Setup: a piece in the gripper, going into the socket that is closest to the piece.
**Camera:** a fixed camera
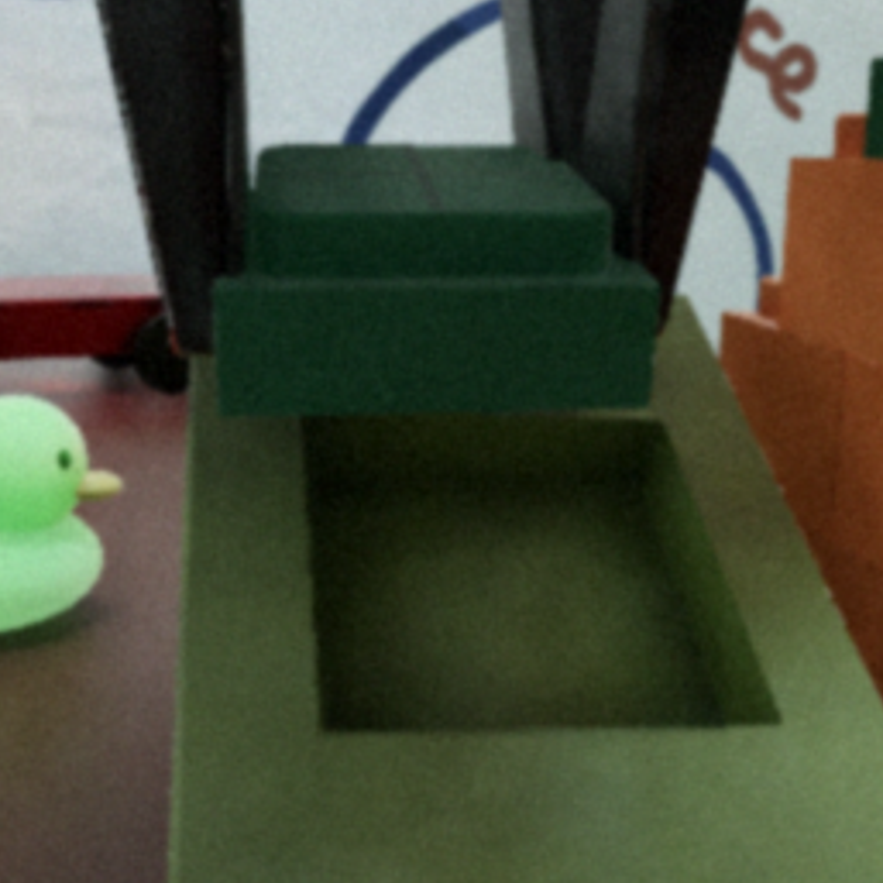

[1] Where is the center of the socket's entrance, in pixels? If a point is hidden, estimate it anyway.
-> (519,551)
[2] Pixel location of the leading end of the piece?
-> (417,340)
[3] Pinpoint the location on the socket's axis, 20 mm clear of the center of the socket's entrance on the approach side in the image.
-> (571,361)
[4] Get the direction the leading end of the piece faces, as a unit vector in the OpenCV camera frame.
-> [-0.03, 0.94, 0.34]
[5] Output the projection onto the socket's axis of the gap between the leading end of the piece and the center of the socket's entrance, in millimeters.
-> 12 mm
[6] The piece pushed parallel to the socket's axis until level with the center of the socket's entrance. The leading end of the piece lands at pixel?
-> (398,445)
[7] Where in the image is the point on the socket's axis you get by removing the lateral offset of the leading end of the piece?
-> (548,445)
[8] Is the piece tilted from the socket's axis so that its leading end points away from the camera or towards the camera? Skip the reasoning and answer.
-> towards
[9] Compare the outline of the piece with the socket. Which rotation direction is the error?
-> Clockwise
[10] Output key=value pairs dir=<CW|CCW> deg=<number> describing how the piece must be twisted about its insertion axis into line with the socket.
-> dir=CCW deg=2
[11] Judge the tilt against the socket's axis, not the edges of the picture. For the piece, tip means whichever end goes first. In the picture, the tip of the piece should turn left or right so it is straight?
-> left
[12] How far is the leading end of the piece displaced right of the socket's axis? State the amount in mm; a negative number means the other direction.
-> -12
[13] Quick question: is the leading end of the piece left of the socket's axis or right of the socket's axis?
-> left
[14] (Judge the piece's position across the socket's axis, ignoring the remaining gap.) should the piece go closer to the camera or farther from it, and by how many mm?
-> closer to the camera, 10 mm
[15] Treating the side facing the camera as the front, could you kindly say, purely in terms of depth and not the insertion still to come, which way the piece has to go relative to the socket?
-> Toward the front
